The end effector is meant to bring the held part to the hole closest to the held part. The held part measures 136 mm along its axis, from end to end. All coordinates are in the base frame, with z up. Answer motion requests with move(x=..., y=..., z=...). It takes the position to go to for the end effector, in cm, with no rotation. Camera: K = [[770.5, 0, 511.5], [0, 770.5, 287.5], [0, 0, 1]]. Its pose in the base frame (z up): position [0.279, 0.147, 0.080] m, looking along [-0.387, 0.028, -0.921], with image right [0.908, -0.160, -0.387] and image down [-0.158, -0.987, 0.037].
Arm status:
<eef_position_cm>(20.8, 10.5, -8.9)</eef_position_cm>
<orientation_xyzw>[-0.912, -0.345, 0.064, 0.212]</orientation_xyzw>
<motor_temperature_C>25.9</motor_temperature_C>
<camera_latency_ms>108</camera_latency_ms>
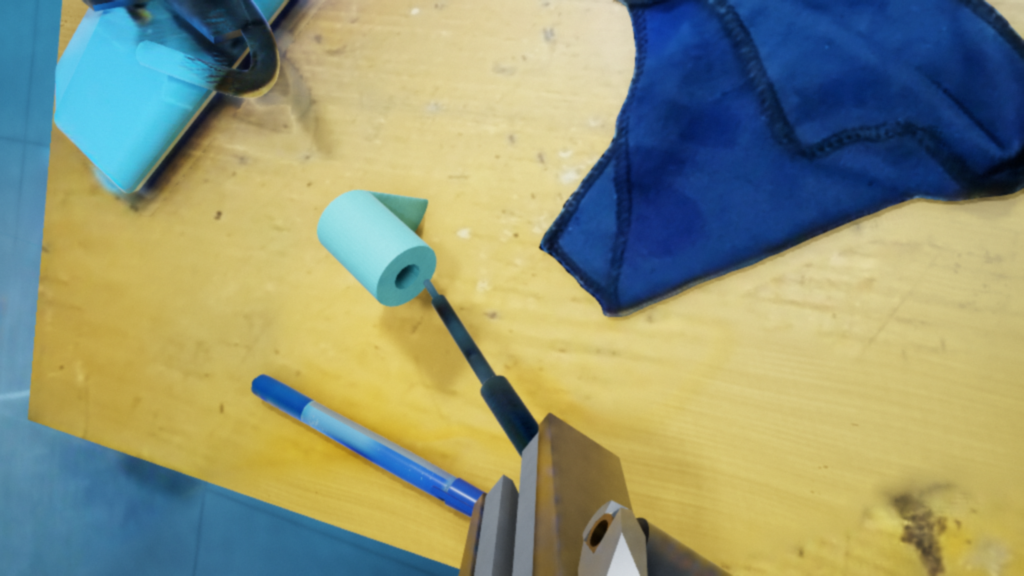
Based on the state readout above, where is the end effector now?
(20.8, 10.5, -8.9)
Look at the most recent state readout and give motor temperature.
25.9 C
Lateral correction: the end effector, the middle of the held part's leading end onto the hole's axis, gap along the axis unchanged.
move(x=20.6, y=10.4, z=-8.6)
